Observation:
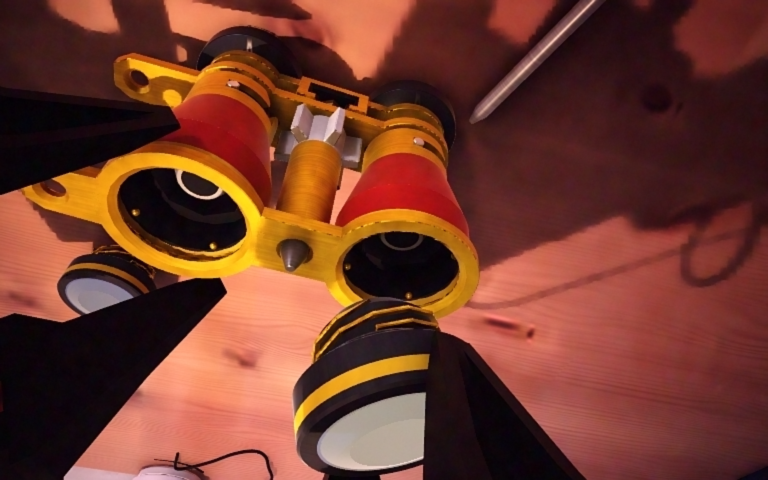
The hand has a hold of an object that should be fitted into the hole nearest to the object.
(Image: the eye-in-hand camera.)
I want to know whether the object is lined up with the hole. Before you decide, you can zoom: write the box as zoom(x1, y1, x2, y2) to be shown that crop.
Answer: zoom(160, 50, 590, 480)
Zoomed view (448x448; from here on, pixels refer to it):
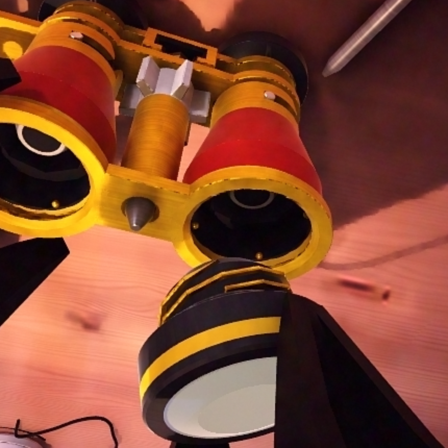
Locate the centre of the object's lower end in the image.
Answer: (221, 286)
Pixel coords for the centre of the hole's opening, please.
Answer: (250, 237)
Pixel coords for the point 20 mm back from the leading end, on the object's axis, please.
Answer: (235, 347)
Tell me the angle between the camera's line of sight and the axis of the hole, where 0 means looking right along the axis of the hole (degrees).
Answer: 49°
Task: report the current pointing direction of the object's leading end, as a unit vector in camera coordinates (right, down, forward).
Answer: [-0.21, -0.69, 0.69]
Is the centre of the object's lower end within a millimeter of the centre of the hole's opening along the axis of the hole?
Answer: No
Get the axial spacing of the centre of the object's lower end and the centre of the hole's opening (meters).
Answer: 0.024 m
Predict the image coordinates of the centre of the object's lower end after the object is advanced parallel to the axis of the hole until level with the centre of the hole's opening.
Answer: (226, 227)
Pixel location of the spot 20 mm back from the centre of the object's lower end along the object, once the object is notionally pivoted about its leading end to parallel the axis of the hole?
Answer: (215, 348)
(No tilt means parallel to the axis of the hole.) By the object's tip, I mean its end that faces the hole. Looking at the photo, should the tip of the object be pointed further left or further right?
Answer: It should be pointed further right.
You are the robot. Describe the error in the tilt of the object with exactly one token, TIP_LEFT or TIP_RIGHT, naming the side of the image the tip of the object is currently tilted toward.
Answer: TIP_LEFT
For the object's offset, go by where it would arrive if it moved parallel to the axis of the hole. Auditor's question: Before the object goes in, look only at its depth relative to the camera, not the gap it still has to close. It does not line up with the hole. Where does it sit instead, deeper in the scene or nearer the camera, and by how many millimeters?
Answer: Nearer the camera, 4 mm
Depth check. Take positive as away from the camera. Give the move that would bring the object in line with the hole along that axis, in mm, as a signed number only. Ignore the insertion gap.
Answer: +4
